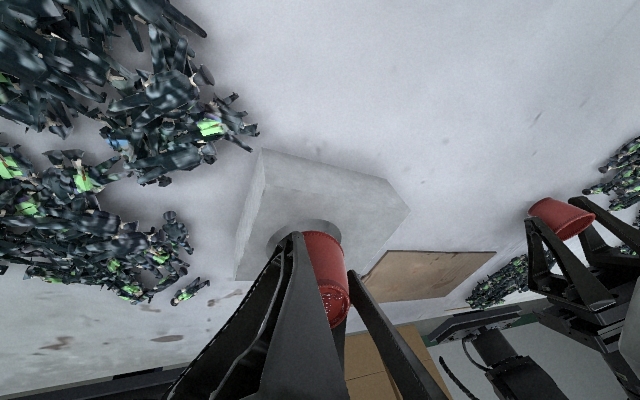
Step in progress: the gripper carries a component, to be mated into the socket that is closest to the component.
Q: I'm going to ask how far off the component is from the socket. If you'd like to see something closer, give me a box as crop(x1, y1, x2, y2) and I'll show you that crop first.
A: crop(200, 160, 360, 320)
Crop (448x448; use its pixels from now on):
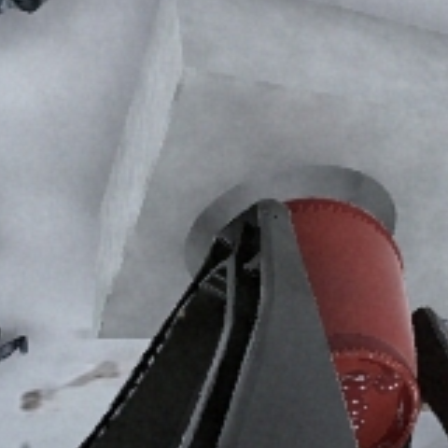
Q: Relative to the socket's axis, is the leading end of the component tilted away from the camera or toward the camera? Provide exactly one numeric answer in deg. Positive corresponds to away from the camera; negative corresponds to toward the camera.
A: +20
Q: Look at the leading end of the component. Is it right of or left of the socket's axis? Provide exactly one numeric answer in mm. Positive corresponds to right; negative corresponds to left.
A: -0.5
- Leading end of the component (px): (302, 288)
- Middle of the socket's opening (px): (293, 241)
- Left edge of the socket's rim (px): (187, 270)
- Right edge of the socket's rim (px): (396, 214)
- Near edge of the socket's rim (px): (276, 169)
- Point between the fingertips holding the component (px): (333, 277)
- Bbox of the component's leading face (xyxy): [197, 196, 401, 372]
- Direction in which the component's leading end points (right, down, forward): [-0.21, -0.34, 0.92]
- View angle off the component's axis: 37°
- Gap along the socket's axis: 10.5 mm
